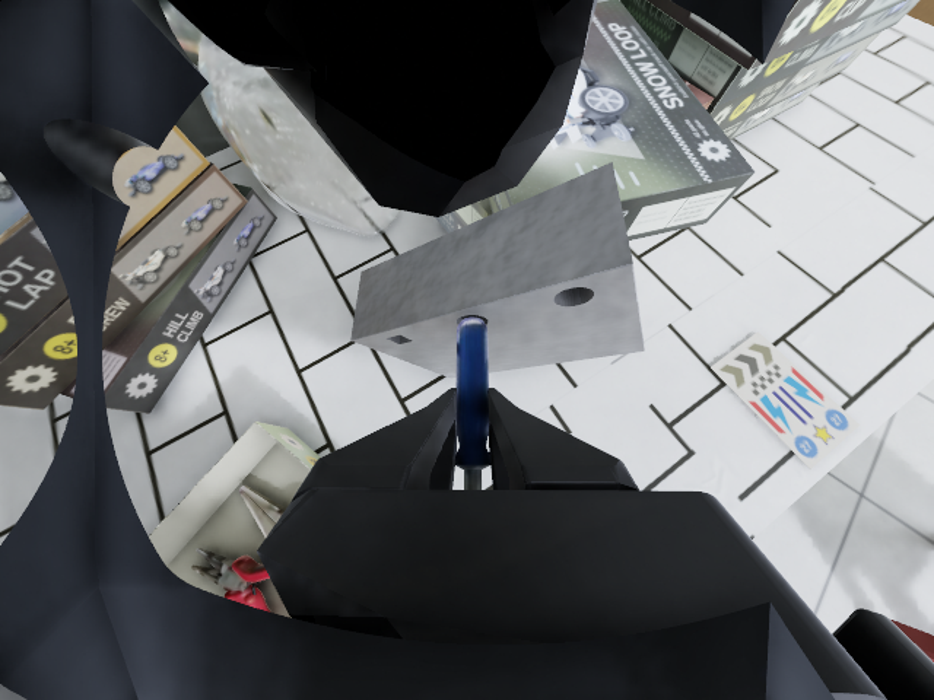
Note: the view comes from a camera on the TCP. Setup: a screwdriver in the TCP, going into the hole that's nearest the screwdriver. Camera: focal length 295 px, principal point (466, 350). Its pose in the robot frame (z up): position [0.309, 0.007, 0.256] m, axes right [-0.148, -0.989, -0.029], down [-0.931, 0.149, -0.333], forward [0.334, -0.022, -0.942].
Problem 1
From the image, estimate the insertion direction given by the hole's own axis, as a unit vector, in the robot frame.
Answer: [0.99, -0.16, 0.00]
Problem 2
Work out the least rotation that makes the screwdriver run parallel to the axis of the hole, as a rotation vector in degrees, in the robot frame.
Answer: [-1, -4, -1]
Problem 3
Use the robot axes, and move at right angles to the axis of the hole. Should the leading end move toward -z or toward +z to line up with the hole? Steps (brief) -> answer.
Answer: Move to the right ≈ 0.1 mm, along [-0.16, -0.99, -0.02]
Move further from the camera ≈ 9.2 mm, along [0.00, 0.02, -1.00]
z: 0.1 × -0.02 + 9.2 × -1.0 = -9.2 mm
=> -z
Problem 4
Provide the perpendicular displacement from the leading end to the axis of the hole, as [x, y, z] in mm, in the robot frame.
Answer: [0.0, 0.1, -9.2]
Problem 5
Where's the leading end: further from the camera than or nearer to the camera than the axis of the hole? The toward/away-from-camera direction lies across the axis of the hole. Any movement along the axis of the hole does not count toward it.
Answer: Nearer
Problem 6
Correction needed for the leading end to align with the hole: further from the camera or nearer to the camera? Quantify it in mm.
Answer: Further, 9.2 mm
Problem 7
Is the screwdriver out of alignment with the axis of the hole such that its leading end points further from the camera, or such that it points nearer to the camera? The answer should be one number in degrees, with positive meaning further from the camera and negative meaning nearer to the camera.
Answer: 4
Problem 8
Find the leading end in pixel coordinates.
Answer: (472, 320)
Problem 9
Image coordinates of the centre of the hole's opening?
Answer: (472, 322)
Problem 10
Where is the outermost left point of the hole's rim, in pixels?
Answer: (456, 322)
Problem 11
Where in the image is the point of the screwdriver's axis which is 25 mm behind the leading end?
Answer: (472, 370)
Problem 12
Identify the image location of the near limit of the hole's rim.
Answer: (472, 315)
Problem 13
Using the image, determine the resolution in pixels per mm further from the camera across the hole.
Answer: 0.8
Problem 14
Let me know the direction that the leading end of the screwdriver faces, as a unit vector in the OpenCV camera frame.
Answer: [0.00, -0.92, 0.40]
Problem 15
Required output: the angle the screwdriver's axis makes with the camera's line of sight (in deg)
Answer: 61 degrees
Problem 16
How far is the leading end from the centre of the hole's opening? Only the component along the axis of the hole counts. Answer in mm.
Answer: 3.5 mm
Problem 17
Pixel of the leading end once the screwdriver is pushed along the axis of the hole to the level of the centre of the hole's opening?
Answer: (472, 314)
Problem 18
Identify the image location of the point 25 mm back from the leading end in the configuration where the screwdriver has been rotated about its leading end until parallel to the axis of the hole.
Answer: (471, 371)
